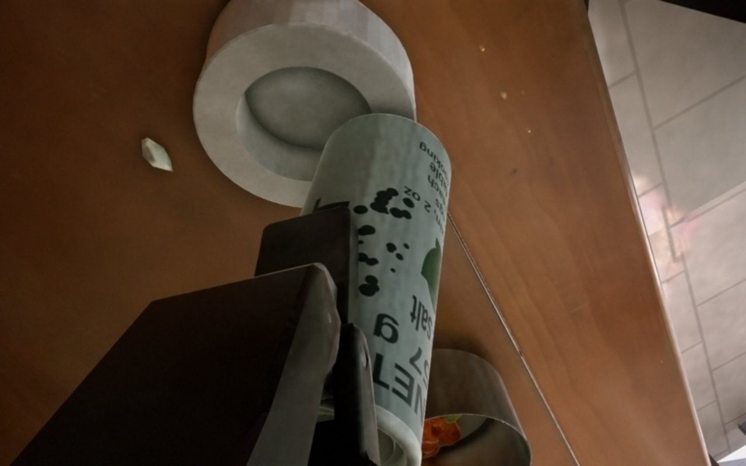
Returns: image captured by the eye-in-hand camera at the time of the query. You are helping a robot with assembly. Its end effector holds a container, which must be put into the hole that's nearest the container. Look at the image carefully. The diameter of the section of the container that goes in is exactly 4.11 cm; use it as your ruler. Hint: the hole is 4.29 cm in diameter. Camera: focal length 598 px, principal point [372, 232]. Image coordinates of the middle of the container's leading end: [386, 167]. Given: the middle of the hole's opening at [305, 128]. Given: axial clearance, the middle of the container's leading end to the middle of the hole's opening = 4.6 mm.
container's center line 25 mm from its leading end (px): [373, 219]
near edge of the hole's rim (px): [305, 66]
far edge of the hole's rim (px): [306, 181]
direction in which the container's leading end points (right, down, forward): [0.16, -0.69, 0.71]
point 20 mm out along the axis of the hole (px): [300, 169]
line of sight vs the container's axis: 39°
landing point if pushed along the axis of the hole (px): [386, 157]
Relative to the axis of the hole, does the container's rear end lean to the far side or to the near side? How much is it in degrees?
1° to the near side
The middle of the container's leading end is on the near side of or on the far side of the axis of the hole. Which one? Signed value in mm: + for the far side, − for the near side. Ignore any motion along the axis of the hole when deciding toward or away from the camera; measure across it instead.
9.6
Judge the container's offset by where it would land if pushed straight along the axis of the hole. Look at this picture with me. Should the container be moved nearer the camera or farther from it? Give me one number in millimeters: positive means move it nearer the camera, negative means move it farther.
+9.6 mm
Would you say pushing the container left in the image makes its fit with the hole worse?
No
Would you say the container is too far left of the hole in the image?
No
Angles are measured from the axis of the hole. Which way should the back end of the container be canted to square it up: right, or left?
It should be canted right.
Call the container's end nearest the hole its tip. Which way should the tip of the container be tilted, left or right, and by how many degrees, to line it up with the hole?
Left, 9 degrees
